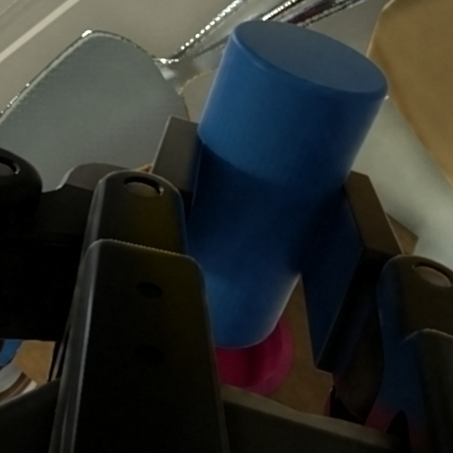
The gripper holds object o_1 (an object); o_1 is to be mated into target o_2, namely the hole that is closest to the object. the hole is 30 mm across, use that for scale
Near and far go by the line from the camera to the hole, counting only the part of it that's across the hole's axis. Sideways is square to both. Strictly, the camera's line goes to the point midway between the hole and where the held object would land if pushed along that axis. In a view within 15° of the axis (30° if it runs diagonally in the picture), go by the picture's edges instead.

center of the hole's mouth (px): [222, 321]
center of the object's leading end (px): [211, 297]
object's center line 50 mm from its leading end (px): [296, 91]
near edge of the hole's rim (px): [187, 363]
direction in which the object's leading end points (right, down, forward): [-0.29, 0.84, 0.46]
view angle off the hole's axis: 43.8 degrees
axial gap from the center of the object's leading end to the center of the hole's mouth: 5.9 mm
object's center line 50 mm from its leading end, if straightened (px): [344, 134]
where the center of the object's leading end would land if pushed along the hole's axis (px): [198, 312]
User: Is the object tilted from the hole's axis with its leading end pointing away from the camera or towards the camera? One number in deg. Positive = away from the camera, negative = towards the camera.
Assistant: -4.5
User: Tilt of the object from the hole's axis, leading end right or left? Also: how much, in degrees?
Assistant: right, 13.2 degrees
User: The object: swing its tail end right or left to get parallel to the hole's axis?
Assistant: right
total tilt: 13.9 degrees
